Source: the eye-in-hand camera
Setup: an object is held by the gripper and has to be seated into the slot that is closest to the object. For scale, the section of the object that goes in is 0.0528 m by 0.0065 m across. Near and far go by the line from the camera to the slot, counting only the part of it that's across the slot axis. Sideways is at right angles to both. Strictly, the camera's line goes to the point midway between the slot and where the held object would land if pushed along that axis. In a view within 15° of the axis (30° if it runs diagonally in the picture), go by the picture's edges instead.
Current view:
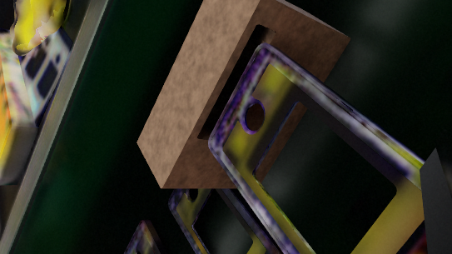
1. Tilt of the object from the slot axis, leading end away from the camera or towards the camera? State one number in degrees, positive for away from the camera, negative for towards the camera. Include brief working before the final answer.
Leading end at (236, 95)
50 mm back along its center line: (309, 172)
If it were straight, that would be at (310, 172)
The difference has a component of 0.8 px towards the camera
At about 1.45 px/mm, that's 0.8 / 1.45 = 0.6 mm
Its rear end leans asin(0.6 / 50) = 1° that way, so its leading end points away from the camera
So: 1

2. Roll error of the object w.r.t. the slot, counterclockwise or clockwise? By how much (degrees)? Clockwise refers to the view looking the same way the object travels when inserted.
counterclockwise, 1°
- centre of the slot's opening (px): (235, 86)
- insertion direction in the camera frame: [-0.51, -0.54, 0.67]
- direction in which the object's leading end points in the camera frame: [-0.51, -0.53, 0.68]
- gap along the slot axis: 5.9 mm
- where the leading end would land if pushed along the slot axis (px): (229, 88)
